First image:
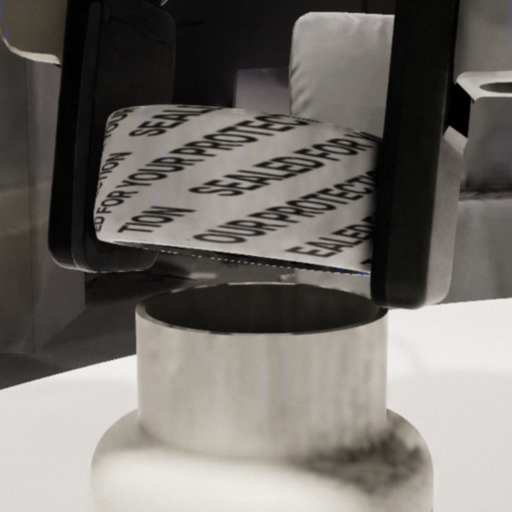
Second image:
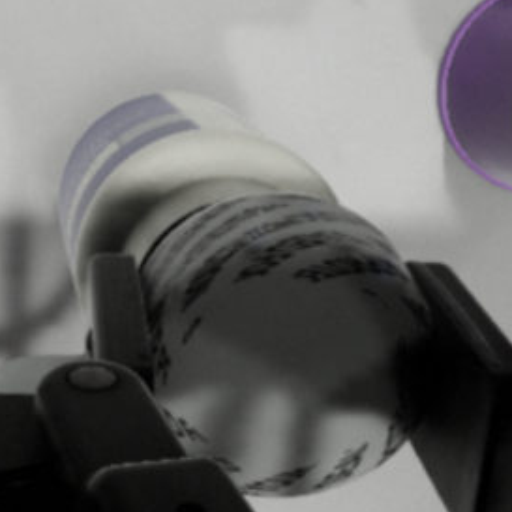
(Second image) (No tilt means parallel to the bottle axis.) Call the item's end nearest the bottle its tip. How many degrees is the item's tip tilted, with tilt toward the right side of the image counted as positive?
3°

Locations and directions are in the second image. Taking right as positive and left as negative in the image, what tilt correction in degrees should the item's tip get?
-3°

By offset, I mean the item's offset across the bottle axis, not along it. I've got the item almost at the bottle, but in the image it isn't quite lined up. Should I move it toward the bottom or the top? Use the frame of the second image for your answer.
bottom

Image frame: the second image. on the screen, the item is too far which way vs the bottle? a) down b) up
b

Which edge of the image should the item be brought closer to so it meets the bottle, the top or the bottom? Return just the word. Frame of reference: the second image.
bottom

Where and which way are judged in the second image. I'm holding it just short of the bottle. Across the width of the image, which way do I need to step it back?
To the left.

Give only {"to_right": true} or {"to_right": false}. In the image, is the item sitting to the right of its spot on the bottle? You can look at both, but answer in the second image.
{"to_right": true}

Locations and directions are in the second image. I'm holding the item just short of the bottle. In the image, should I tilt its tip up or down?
Down

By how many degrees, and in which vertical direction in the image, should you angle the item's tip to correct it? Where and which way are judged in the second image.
13° down
